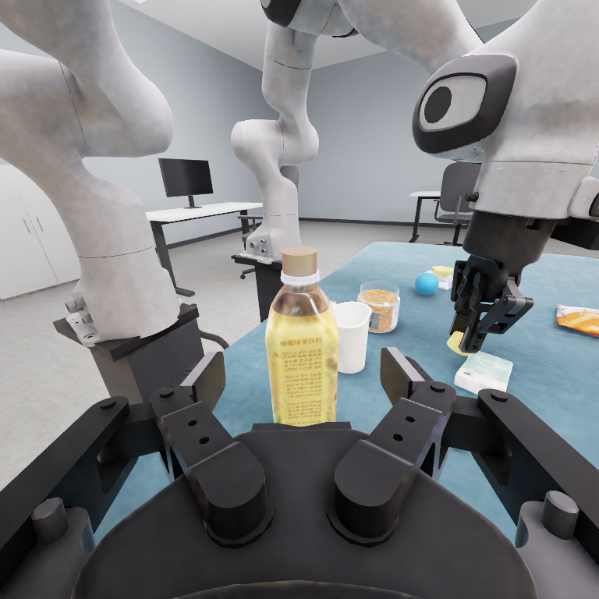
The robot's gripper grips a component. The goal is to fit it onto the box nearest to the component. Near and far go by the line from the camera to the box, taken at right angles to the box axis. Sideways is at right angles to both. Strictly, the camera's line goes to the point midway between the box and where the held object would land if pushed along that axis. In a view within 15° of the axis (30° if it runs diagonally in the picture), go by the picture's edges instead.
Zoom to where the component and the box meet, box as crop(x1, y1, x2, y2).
crop(350, 240, 560, 450)
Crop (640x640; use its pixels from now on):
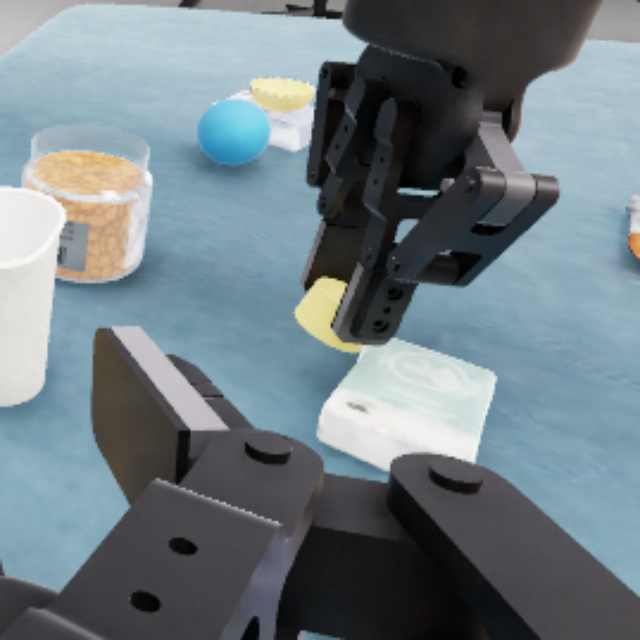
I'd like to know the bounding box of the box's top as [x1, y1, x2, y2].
[325, 328, 500, 462]
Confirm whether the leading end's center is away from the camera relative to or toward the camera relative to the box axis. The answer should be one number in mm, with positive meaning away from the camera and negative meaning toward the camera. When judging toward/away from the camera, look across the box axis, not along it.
11.9
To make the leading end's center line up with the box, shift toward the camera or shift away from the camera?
Toward
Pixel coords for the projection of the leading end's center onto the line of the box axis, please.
(419, 373)
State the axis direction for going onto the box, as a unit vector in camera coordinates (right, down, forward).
[0.03, 0.91, 0.42]
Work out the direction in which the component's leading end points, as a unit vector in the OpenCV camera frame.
[-0.31, 0.84, 0.44]
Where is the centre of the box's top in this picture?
(414, 387)
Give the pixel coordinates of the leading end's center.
(326, 330)
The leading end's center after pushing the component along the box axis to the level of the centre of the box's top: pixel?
(323, 344)
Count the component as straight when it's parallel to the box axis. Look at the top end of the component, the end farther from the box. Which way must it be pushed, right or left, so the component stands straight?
Left
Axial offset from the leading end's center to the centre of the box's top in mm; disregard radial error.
7.7 mm
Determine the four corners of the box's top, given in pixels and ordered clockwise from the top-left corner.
(370, 328), (500, 371), (470, 462), (325, 404)
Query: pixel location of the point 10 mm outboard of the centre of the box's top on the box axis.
(420, 368)
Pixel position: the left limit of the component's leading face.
(294, 311)
